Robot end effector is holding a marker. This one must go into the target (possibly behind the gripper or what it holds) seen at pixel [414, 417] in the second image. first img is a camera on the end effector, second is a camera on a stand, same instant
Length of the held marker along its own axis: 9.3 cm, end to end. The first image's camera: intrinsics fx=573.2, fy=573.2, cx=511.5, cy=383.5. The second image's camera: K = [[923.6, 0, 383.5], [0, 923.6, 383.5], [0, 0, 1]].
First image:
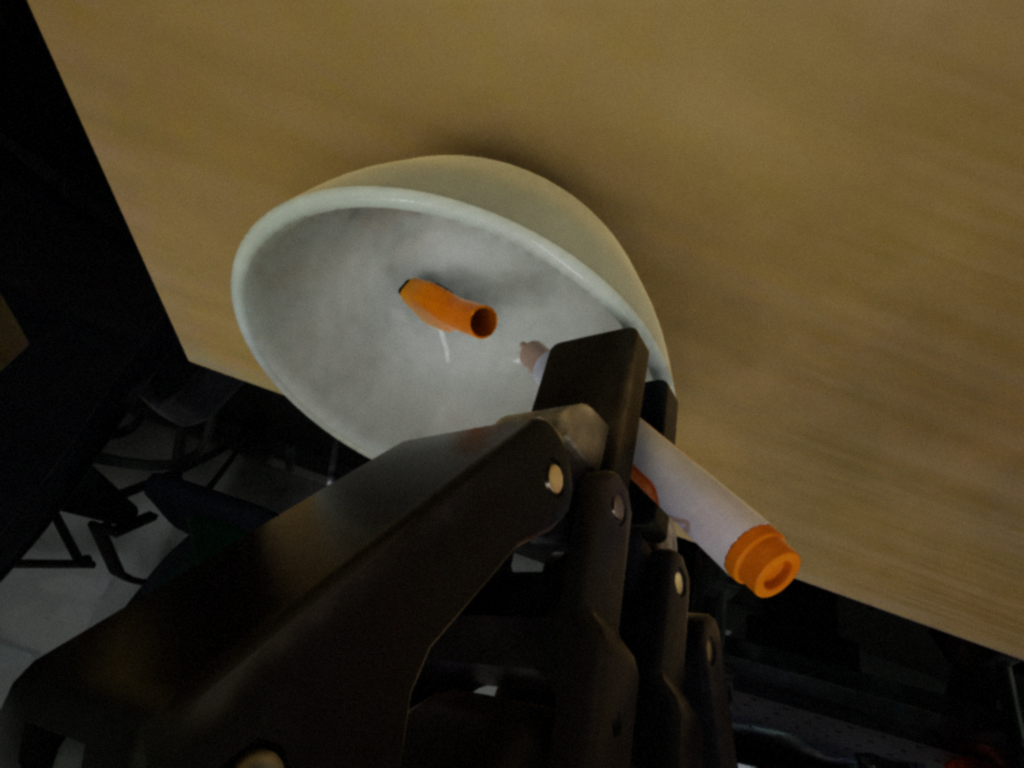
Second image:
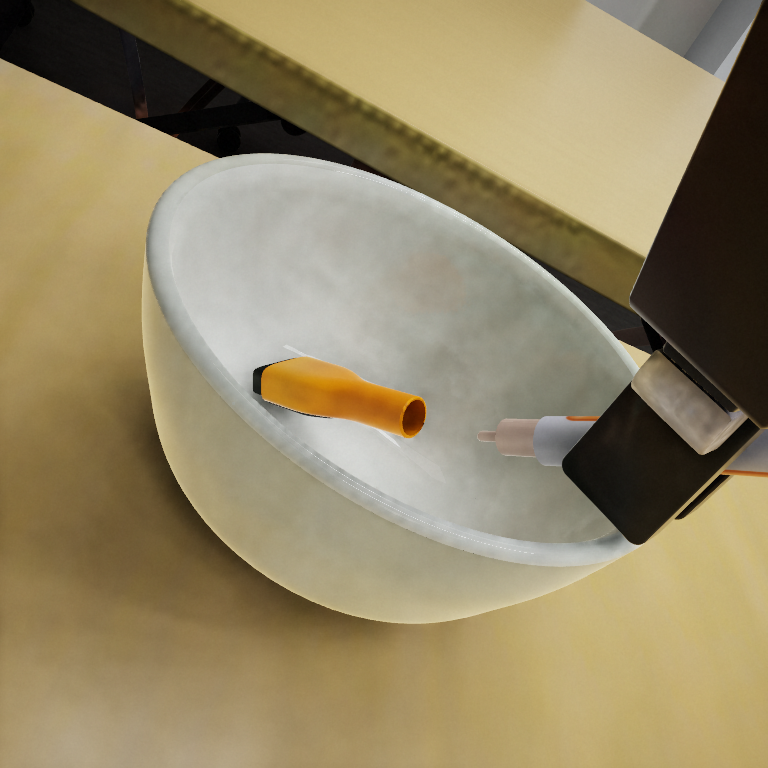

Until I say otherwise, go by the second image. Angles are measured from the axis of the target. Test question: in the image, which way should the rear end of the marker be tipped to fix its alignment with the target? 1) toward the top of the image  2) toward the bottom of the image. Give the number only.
2
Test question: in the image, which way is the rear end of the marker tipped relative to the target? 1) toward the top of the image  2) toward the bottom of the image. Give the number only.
1
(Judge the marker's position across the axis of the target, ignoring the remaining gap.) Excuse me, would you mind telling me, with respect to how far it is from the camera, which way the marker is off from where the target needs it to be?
Too near the camera
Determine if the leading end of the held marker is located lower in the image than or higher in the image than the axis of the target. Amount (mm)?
Higher, 0.3 mm
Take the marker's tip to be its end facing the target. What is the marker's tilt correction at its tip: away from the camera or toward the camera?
The tip needs 6° toward the camera.
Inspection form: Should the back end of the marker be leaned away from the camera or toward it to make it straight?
The back end should be leaned 6° away from the camera.
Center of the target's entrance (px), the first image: [483, 322]
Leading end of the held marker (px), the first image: [521, 344]
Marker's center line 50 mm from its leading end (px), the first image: [618, 434]
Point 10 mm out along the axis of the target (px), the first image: [500, 328]
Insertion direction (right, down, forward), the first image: [-0.55, -0.25, 0.80]
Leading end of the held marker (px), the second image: [478, 435]
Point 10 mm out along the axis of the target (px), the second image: [447, 428]
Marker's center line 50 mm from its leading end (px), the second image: [696, 443]
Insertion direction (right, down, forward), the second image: [-0.76, -0.22, 0.61]
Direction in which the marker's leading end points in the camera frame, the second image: [-0.74, 0.01, 0.67]
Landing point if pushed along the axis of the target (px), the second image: [407, 414]
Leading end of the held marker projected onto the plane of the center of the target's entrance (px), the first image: [485, 331]
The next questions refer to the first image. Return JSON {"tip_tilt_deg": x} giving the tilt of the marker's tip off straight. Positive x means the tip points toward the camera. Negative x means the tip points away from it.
{"tip_tilt_deg": -5}
